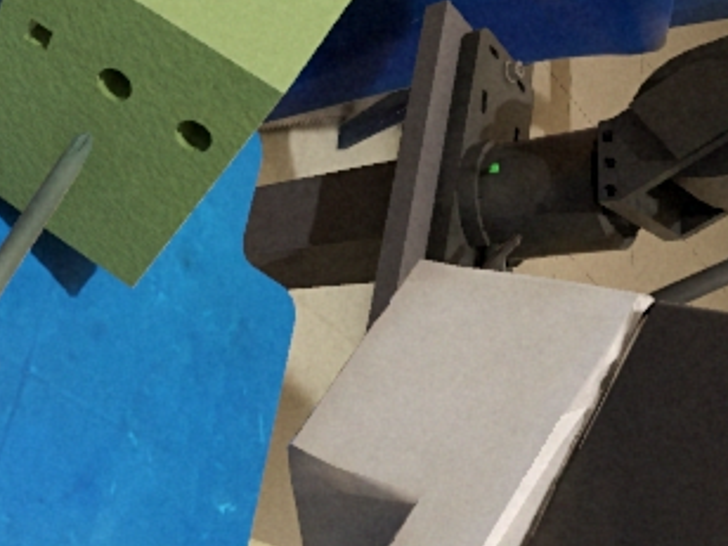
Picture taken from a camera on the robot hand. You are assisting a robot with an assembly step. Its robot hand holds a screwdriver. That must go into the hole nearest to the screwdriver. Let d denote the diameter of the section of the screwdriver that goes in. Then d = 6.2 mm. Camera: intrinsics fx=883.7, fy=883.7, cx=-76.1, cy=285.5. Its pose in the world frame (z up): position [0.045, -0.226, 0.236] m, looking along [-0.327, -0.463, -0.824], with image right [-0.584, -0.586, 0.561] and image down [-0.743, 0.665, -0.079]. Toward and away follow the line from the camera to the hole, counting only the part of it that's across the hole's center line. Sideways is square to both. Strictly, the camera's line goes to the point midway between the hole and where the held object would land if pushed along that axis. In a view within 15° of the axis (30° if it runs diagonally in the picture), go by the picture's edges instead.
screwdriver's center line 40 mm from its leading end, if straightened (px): (2, 234)
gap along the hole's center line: 16.4 mm
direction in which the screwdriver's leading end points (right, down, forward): [0.50, -0.72, 0.48]
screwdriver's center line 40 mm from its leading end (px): (17, 244)
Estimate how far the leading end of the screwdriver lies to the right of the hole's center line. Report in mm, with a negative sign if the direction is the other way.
+3.3
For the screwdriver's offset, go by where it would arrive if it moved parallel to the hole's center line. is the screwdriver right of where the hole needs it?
yes
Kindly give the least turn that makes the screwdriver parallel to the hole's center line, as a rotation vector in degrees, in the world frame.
[-3, 0, -5]
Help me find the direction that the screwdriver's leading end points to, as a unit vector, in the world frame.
[0.08, -1.00, -0.05]
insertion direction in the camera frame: [0.59, -0.66, 0.46]
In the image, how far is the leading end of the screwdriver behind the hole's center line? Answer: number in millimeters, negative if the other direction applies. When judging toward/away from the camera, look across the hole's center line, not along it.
+1.7
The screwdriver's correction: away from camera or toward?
Toward the camera.
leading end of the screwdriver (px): (89, 133)
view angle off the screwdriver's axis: 47.7°
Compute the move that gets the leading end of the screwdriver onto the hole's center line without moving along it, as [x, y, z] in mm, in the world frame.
[3.7, 0.0, 0.3]
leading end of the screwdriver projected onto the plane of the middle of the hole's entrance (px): (120, 96)
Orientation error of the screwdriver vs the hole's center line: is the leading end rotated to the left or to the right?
left
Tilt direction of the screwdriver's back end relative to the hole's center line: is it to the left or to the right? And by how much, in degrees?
right, 5.7°
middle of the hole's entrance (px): (114, 84)
